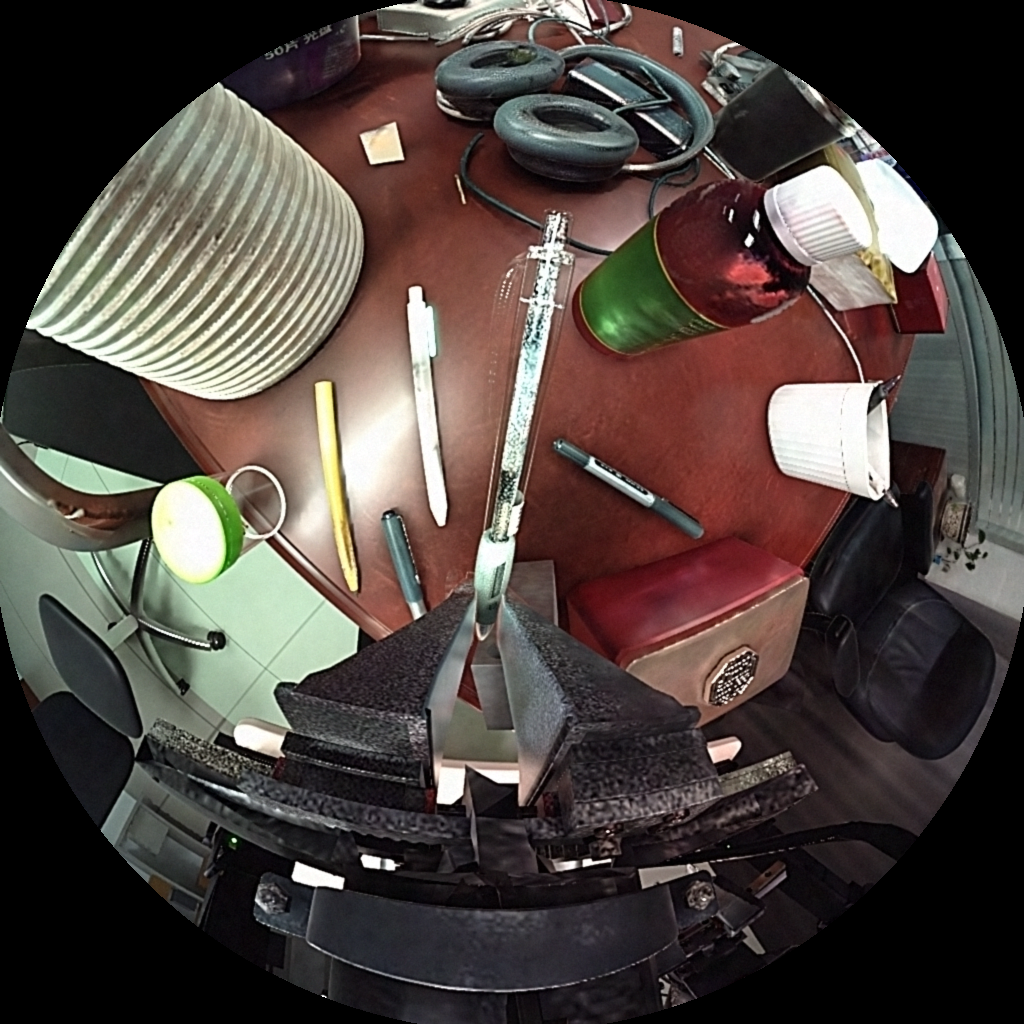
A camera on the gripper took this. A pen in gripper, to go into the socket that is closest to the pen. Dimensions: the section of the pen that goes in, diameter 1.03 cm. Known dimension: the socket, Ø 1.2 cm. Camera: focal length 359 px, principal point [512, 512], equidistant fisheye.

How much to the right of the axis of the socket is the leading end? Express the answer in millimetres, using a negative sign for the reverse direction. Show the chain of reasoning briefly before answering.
Leading end at [480, 638], socket at [501, 649]
Gap along the axis ≈ 6.9 mm
Pushed straight in, it lands at [483, 651]
Its miss has a component of 17.4 px to the left
Scale that way ≈ 2.42 px/mm
Offset = 17.4 / 2.42 = 7.2 mm
Answer: -7.2
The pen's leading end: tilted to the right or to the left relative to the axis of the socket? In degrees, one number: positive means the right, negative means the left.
-12
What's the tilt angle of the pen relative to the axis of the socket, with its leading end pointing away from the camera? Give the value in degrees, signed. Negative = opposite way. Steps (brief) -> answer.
If it were straight, the pen would be seen about 56° from end-on
It's seen about 32° from end-on
Its rear end leans 56 - 32 = 24° nearer to the camera, so its leading end points further from the camera
Answer: 24
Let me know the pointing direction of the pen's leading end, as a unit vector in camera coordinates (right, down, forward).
[-0.16, 0.78, 0.60]
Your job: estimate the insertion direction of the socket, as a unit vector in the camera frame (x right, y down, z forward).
[0.12, 0.96, 0.26]
